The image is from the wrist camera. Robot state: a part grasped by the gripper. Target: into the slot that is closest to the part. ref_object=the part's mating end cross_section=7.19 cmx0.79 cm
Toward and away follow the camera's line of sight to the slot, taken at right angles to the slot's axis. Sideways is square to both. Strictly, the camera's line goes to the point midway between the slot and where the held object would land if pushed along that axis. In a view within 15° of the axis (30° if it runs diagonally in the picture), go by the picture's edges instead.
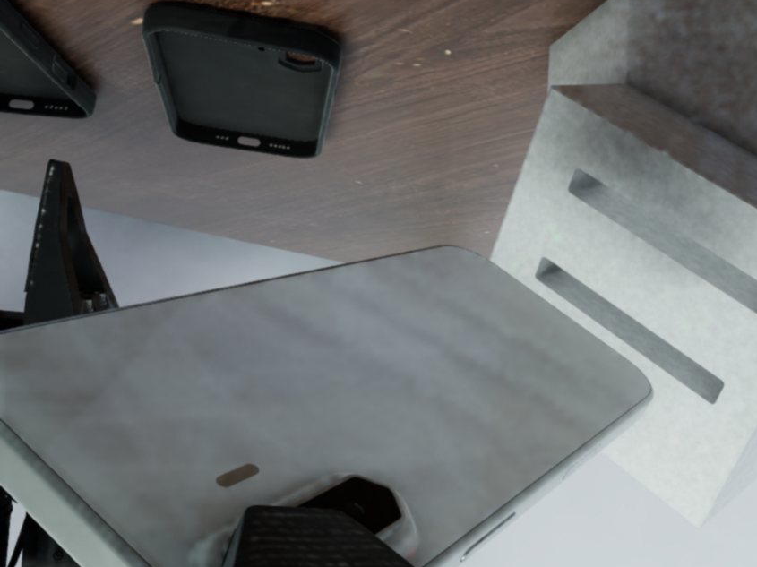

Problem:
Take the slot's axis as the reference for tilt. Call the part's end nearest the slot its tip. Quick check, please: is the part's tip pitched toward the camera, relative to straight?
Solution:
No
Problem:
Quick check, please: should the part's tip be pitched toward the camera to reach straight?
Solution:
Yes
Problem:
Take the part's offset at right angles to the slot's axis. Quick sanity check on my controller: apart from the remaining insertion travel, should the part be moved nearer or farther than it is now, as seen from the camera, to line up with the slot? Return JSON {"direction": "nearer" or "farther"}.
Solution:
{"direction": "farther"}
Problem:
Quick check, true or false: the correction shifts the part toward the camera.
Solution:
False
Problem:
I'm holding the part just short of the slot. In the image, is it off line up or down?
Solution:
up
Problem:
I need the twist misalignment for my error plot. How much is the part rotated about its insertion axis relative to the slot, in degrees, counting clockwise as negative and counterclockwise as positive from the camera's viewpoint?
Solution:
-4°
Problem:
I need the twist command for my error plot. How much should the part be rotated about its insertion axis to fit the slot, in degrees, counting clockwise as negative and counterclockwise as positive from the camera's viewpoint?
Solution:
4°
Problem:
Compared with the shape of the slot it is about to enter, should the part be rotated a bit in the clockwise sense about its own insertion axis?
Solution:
No
